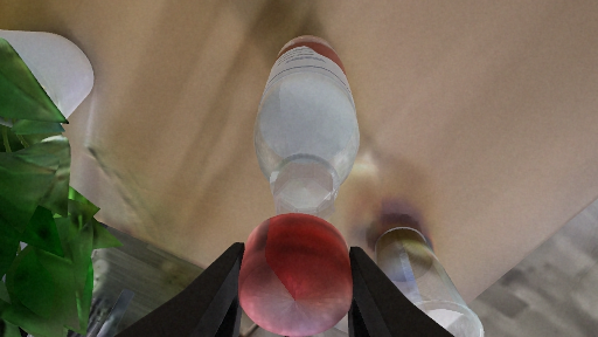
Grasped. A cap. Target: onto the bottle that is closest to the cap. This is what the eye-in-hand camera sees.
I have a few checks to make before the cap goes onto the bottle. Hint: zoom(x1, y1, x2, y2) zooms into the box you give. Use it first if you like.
zoom(120, 27, 430, 337)
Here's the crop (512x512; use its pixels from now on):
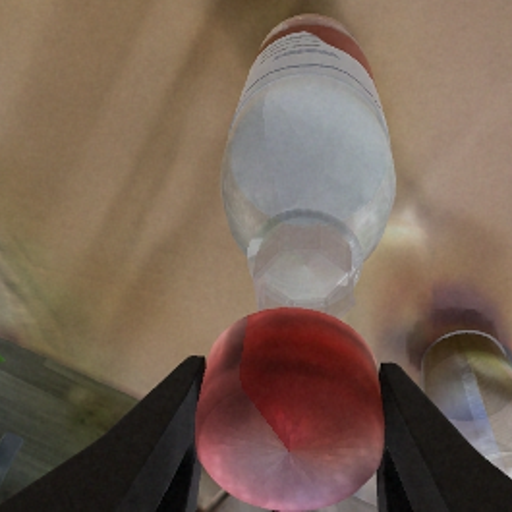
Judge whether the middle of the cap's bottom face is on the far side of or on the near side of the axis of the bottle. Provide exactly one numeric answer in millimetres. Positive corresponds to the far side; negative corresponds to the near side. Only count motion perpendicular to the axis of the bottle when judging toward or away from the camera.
-11
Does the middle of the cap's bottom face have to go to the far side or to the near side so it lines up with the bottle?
Far side
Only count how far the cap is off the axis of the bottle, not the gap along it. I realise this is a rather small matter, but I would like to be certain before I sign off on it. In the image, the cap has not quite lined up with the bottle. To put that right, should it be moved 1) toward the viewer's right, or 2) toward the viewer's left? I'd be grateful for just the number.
1
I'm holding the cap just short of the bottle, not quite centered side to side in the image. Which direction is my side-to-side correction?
Rightward.
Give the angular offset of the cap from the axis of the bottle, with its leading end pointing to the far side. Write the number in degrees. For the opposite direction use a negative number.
+1
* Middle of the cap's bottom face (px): (292, 379)
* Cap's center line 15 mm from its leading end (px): (290, 441)
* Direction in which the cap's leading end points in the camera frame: [0.02, -0.48, 0.88]
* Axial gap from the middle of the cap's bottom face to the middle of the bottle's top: 44 mm
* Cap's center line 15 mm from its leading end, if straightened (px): (289, 441)
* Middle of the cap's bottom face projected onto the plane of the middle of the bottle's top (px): (297, 255)
